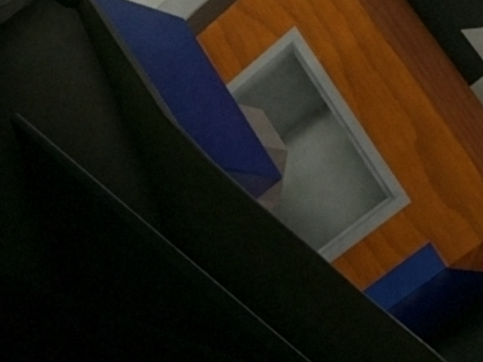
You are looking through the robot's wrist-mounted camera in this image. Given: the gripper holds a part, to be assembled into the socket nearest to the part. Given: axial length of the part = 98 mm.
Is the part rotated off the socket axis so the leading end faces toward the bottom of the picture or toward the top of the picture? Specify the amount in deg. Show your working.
Leading end at (231, 167)
10 mm back along its center line: (198, 161)
If it were straight, that would be at (197, 160)
The difference has a component of 1.3 px toward the bottom of the picture
At about 6.39 px/mm, that's 1.3 / 6.39 = 0.2 mm
Its rear end leans asin(0.2 / 10) = 1° that way, so its leading end points toward the top of the picture
Final answer: up, 1°
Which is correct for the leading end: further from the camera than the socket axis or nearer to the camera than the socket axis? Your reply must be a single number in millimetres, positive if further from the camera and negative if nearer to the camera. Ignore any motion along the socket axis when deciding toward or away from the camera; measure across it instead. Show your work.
Leading end at (231, 167), socket at (268, 175)
Gap along the axis ≈ 16.5 mm
Pushed straight in, it lands at (281, 177)
Its miss has a component of 12.2 px nearer to the camera
Scale that way ≈ 5.0 px/mm
Offset = 12.2 / 5.0 = 2.4 mm
Final answer: -2.4
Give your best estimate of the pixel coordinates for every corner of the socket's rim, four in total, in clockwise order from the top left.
(161, 156), (291, 44), (391, 198), (245, 309)
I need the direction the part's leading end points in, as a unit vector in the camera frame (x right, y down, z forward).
[0.58, 0.16, 0.80]
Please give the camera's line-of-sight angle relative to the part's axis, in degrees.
31°
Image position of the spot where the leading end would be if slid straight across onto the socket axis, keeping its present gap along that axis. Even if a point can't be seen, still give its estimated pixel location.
(218, 165)
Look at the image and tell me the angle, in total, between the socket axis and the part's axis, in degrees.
2°
